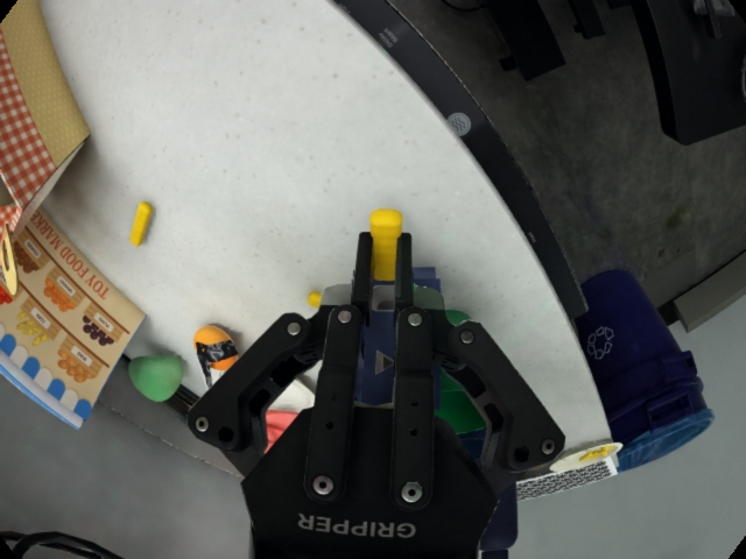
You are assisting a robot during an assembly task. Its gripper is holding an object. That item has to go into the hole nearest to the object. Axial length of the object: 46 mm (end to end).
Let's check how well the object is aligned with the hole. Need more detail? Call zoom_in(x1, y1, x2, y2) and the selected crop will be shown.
zoom_in(330, 180, 460, 310)
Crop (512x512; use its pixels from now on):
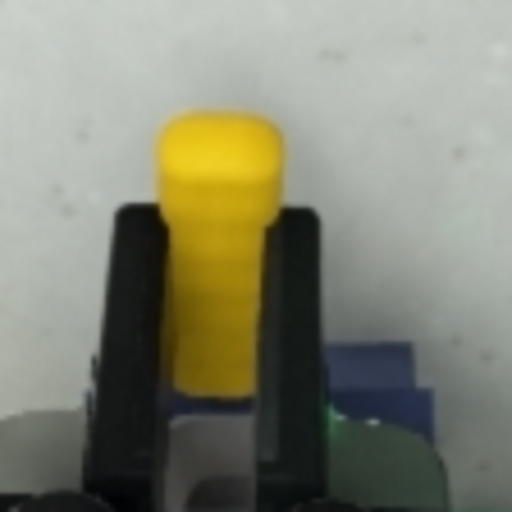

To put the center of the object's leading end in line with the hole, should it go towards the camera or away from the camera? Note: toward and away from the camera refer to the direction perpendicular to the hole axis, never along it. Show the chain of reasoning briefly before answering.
Leading end at (217, 377), hole at (219, 465)
Gap along the axis ≈ 3.7 mm
Pushed straight in, it lands at (220, 386)
Its miss has a component of 74.1 px away from the camera
Scale that way ≈ 7.05 px/mm
Offset = 74.1 / 7.05 = 10.5 mm
Final answer: towards

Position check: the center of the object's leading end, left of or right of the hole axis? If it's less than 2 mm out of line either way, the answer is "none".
right

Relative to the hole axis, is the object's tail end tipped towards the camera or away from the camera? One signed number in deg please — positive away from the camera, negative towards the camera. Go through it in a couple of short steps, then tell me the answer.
Leading end at (217, 377)
30 mm back along its center line: (220, 228)
If it were straight, that would be at (186, 280)
The difference has a component of 42.8 px away from the camera
At about 7.97 px/mm, that's 42.8 / 7.97 = 5.4 mm
Its tail end leans asin(5.4 / 30) = 10° that way, so its leading end points towards the camera
Final answer: 10

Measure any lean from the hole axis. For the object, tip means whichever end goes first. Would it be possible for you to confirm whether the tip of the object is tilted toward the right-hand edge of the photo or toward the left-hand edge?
It is tilted toward the left-hand edge.

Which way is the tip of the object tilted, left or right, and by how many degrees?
Left, 11 degrees
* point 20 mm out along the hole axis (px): (200, 416)
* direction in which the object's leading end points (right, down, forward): [0.02, 0.55, 0.84]
